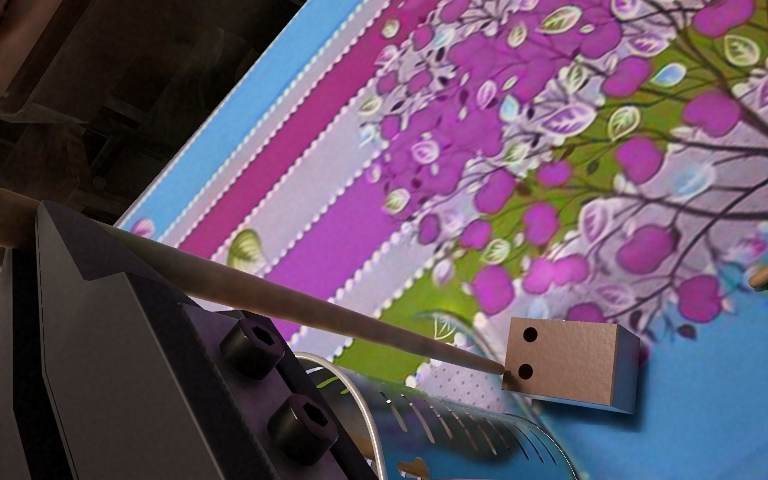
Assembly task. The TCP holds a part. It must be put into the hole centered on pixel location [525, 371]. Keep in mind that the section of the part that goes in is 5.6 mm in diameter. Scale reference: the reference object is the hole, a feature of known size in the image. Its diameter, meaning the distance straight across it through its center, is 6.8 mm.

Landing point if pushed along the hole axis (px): (504, 371)
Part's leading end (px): (500, 370)
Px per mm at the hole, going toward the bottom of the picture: 2.4
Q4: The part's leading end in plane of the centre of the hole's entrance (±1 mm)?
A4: No
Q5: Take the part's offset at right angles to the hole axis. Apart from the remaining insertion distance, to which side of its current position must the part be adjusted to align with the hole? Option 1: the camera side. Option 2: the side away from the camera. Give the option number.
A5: 1
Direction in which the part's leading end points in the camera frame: [0.46, 0.27, 0.85]
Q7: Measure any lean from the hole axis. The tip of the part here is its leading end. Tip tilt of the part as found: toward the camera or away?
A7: As found, the tip is tilted 11° away from the camera.
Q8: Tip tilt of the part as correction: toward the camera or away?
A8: As correction, the tip should be tilted 11° toward the camera.
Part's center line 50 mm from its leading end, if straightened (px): (438, 348)
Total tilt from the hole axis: 11 degrees
